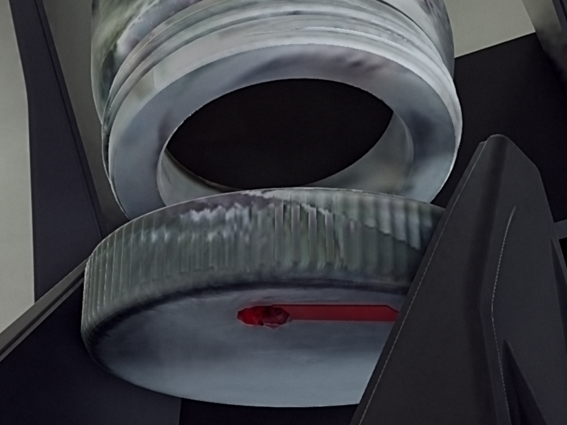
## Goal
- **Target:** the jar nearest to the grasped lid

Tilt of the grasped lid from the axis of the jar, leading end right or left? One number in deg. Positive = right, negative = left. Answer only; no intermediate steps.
7
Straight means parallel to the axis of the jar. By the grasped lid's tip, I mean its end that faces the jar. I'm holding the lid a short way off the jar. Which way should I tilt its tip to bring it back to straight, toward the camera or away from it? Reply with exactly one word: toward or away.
away
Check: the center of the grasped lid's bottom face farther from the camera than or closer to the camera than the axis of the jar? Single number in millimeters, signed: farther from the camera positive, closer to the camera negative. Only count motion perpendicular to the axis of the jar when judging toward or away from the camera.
6.9
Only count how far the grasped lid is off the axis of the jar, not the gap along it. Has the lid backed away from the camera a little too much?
Yes
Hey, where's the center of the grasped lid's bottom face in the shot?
[295, 276]
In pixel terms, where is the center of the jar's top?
[285, 171]
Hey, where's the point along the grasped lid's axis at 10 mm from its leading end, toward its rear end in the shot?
[297, 352]
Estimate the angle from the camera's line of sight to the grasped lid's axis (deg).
69°
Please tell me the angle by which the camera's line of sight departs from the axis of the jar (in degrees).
50°
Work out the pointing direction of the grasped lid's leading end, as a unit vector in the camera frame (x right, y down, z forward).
[0.00, -0.91, 0.41]
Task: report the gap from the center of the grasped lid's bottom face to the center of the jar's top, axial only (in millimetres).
11.5 mm
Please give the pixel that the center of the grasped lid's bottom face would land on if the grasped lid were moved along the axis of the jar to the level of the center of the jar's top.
[285, 205]
